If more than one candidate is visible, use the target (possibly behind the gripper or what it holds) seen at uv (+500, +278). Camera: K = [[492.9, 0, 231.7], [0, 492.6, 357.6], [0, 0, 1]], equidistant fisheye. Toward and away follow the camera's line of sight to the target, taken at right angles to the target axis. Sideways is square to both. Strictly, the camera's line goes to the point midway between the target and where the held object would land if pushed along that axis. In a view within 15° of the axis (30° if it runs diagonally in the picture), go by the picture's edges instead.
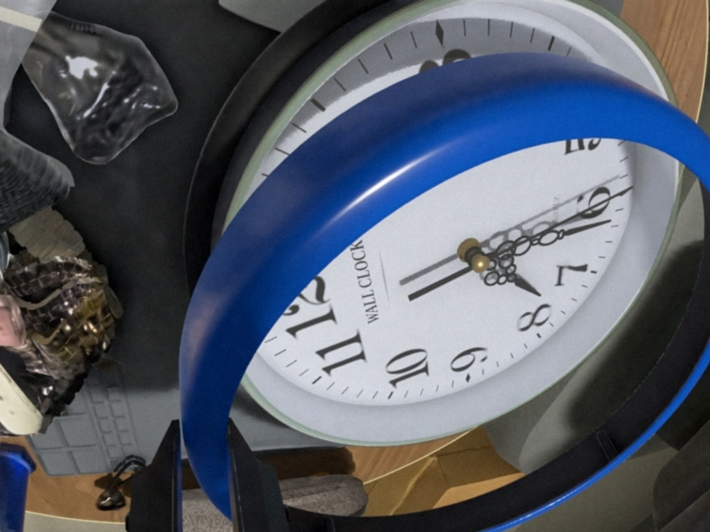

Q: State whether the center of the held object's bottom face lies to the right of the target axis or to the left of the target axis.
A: Left
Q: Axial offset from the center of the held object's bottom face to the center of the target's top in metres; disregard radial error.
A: 0.017 m
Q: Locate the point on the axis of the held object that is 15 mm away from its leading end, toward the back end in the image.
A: x=503, y=394
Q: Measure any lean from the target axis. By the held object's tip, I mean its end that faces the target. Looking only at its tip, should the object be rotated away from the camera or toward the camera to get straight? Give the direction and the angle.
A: Toward the camera, 4°
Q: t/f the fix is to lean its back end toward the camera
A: false
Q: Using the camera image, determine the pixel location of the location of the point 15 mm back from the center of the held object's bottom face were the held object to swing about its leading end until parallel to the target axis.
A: x=504, y=394
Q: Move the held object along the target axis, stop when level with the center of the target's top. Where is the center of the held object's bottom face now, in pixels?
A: x=469, y=337
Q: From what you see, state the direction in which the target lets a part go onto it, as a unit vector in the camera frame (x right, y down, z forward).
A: [-0.14, -0.71, 0.69]
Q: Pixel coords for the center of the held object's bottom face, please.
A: x=488, y=367
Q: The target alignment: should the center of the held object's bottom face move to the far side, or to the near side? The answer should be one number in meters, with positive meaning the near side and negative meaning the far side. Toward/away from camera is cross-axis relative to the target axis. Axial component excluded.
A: 0.019
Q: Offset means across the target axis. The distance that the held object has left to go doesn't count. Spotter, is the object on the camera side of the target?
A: No
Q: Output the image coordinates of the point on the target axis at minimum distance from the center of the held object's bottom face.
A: x=522, y=307
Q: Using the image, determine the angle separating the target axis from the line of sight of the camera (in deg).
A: 52
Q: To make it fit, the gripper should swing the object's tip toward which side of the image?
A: Left
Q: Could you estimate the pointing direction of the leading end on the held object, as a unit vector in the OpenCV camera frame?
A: [-0.07, -0.69, 0.72]
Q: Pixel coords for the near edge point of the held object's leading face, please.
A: x=291, y=151
